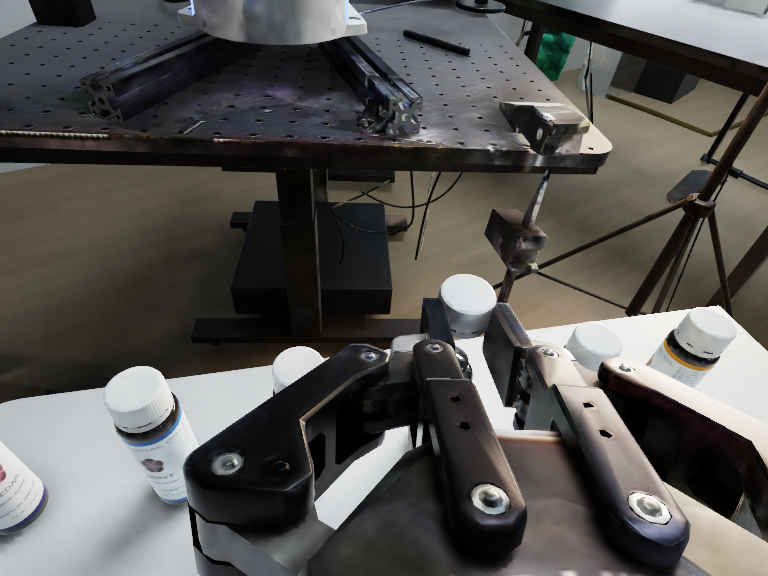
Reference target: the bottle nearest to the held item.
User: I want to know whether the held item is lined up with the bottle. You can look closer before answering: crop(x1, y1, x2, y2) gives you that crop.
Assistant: crop(370, 250, 530, 410)
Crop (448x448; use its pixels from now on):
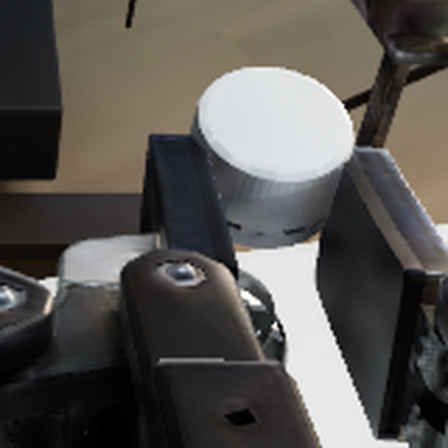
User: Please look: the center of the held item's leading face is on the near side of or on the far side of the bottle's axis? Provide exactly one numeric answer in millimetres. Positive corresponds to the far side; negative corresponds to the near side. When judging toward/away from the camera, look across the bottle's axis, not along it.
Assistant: -2.4
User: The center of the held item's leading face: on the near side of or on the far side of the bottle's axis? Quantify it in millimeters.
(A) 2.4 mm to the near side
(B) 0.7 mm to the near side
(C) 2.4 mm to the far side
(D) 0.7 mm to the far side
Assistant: A
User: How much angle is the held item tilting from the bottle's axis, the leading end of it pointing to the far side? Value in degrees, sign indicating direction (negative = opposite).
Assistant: 4
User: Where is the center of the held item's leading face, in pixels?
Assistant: (256, 187)
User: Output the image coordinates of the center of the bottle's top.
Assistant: (224, 303)
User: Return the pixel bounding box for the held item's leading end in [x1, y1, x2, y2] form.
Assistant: [179, 130, 333, 249]
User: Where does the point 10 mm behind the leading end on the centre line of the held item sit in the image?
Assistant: (270, 140)
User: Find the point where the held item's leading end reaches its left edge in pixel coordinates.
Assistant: (182, 167)
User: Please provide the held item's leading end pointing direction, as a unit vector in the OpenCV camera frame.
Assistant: [-0.05, 0.68, 0.73]
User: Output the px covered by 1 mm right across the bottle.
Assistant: 6.5
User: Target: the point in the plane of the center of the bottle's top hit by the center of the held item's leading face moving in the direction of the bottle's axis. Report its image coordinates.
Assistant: (223, 315)
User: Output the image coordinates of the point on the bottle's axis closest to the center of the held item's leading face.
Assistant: (257, 175)
